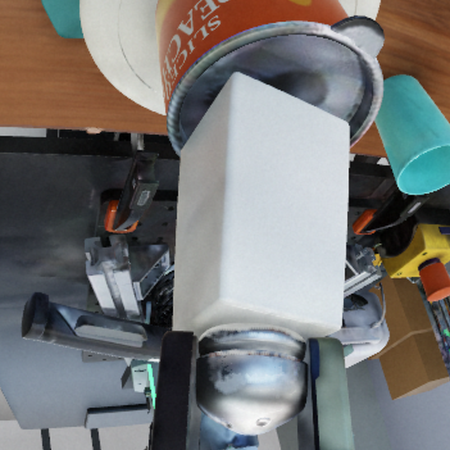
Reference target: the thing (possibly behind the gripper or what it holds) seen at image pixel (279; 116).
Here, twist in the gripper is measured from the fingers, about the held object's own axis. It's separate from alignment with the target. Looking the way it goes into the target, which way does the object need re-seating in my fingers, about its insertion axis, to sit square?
Counterclockwise

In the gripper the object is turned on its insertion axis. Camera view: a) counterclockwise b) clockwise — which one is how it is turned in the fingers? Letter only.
b

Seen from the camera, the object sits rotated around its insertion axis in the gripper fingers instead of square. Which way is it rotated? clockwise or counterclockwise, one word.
clockwise

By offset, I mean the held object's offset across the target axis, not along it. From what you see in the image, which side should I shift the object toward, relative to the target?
The right

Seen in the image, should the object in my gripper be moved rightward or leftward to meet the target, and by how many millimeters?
Rightward, 6 mm

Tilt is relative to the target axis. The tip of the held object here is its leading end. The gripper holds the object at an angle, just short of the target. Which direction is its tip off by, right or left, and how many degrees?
Right, 14 degrees

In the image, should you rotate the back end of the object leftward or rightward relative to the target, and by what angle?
Rightward, 14°

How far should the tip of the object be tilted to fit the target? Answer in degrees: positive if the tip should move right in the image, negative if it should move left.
-14°

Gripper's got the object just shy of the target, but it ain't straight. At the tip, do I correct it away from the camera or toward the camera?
Toward

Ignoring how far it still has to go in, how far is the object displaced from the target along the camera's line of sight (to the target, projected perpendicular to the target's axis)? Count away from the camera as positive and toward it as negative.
-2 mm
